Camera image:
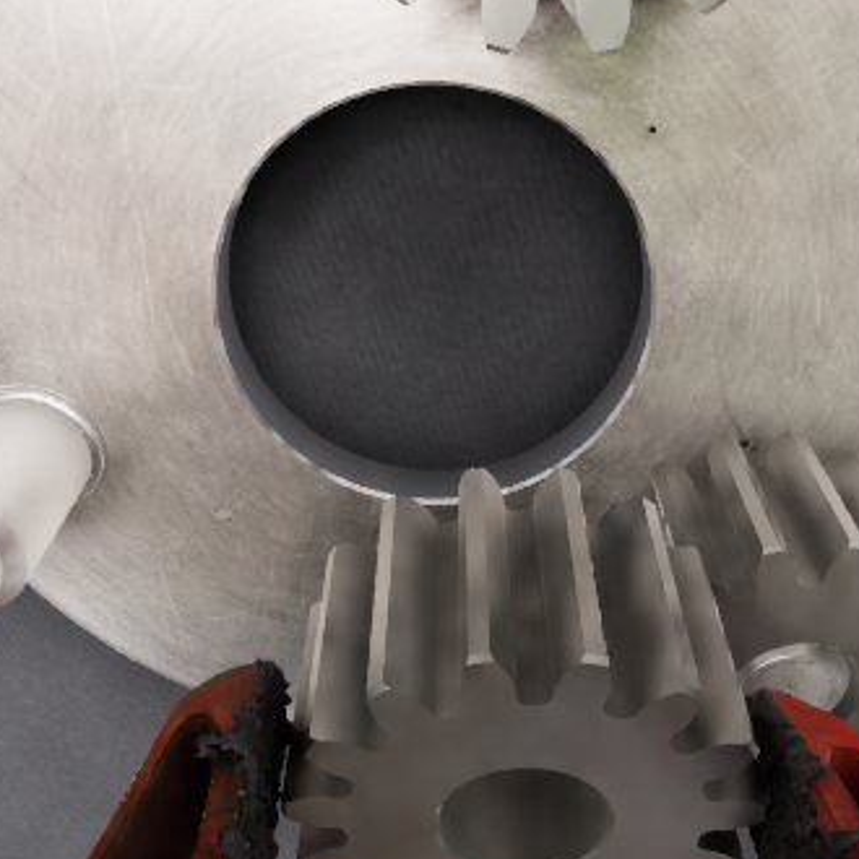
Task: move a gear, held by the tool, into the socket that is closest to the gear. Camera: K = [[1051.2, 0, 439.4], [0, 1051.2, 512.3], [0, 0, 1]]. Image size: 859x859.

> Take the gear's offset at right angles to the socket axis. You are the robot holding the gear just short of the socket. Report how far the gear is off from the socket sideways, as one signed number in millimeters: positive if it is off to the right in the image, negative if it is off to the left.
+8.2 mm
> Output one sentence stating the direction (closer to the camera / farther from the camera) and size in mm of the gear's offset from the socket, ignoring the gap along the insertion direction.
The gear is 24.1 mm farther from the camera.
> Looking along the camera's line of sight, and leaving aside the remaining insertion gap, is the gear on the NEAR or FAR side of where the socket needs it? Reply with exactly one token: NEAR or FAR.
FAR
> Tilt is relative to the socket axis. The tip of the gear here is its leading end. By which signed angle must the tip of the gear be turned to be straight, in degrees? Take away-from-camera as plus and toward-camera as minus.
+5°
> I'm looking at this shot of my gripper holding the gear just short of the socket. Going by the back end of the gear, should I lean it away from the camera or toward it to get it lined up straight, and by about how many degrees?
Toward the camera, 5°
